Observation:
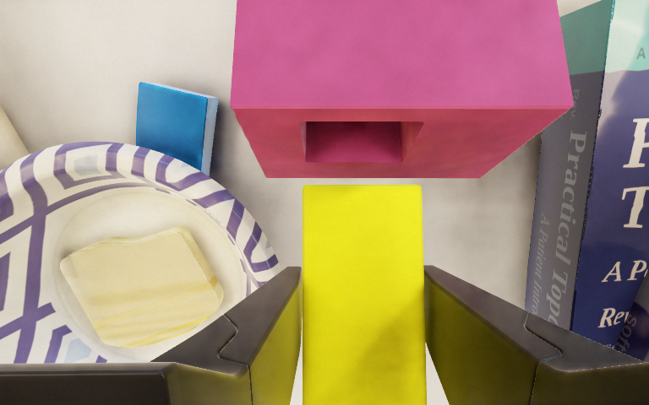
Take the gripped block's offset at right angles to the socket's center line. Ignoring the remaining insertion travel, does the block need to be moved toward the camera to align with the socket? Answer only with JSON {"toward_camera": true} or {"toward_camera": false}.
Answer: {"toward_camera": true}
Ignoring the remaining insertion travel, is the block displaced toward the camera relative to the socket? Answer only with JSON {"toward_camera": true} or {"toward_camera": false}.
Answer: {"toward_camera": false}
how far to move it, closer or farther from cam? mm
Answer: closer, 2 mm
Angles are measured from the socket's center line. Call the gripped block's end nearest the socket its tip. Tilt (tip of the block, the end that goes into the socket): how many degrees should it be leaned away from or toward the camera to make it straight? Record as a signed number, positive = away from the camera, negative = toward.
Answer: 10°
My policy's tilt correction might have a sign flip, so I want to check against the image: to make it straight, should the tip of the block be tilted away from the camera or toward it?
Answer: The tip should be tilted away from the camera.
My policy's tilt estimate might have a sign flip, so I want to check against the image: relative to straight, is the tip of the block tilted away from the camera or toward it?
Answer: The tip is tilted toward the camera.
